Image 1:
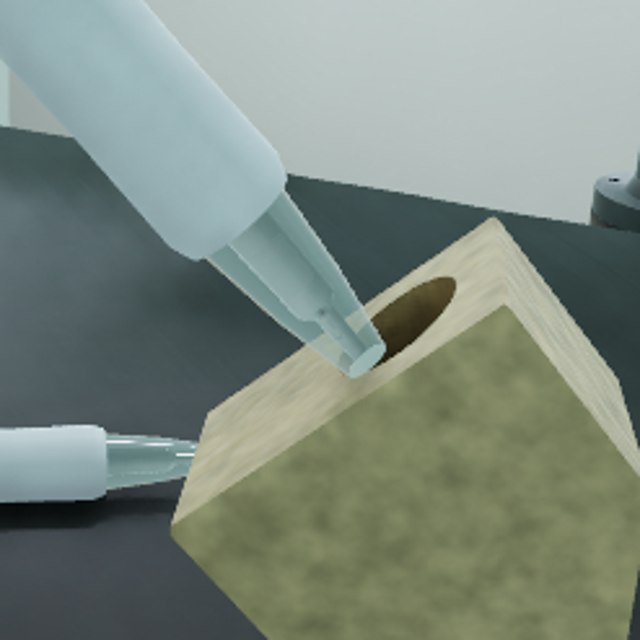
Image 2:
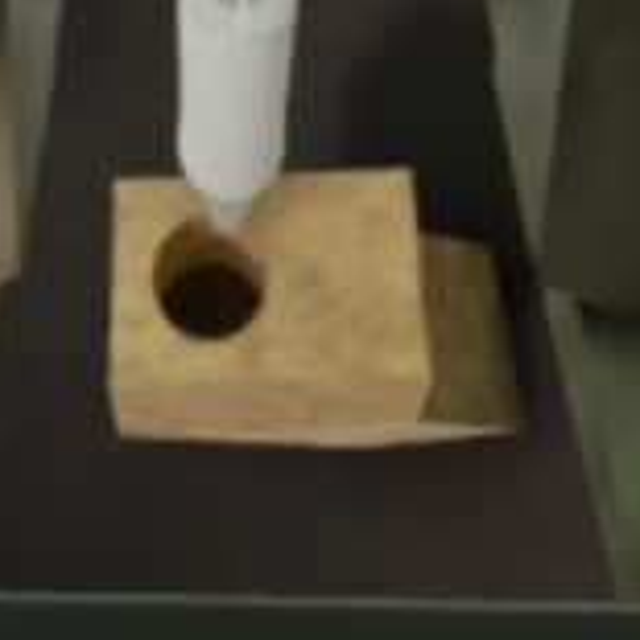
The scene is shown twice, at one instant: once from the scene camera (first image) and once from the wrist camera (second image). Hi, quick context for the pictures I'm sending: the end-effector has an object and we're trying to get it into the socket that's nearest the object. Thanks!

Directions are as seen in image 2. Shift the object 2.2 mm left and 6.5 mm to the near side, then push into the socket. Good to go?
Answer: No. Swing the object's tail end 3 degrees to the near side, pivoting on its leading end. Then make that move, and guide it straight in.
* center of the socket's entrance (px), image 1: [396, 325]
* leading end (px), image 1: [366, 360]
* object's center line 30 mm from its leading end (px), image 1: [131, 96]
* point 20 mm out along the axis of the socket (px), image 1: [258, 154]
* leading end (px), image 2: [227, 213]
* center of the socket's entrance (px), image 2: [209, 275]
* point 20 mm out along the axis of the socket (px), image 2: [208, 216]
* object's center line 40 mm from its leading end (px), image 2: [235, 57]
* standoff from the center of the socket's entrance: 1.0 mm
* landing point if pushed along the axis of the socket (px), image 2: [227, 216]
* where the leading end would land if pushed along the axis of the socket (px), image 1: [373, 368]

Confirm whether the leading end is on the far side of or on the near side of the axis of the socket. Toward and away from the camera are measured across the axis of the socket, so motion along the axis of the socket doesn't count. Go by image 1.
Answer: near side

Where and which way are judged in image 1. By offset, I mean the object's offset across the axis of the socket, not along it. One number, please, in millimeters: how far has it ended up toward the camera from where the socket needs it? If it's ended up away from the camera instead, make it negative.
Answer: +5.5 mm

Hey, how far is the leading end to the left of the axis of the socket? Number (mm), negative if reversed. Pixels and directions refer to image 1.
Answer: 4.0
